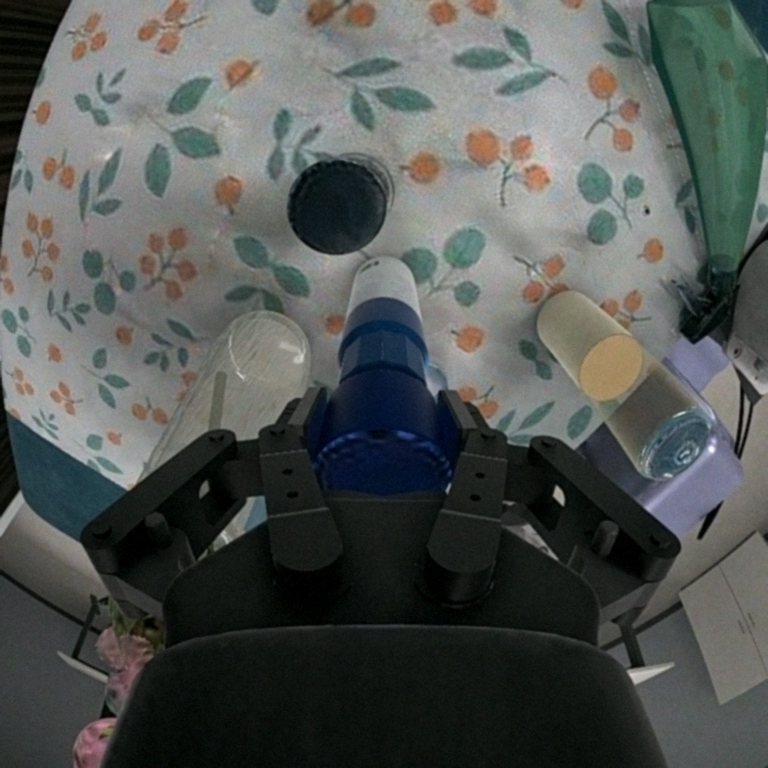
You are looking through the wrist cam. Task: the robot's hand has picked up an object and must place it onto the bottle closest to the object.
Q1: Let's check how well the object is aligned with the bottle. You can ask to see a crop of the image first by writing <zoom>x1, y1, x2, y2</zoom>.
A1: <zoom>290, 300, 480, 490</zoom>
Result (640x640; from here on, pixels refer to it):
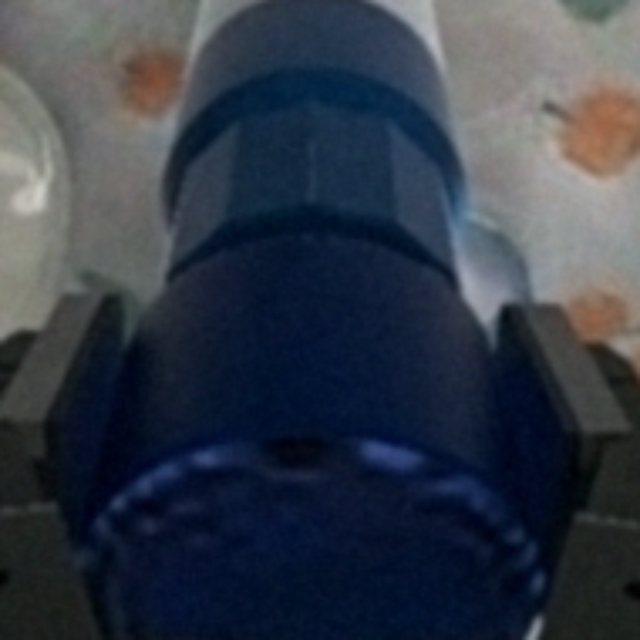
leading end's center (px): (310, 388)
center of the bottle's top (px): (311, 342)
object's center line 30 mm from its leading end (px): (307, 575)
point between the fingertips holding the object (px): (310, 385)
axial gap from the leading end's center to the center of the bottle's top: 9.2 mm
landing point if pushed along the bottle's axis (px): (310, 344)
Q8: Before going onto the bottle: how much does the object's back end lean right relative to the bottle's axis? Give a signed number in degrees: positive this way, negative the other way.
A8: 0
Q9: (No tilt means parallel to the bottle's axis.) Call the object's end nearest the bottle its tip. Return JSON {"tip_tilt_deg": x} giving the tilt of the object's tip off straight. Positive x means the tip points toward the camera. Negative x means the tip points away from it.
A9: {"tip_tilt_deg": 4}
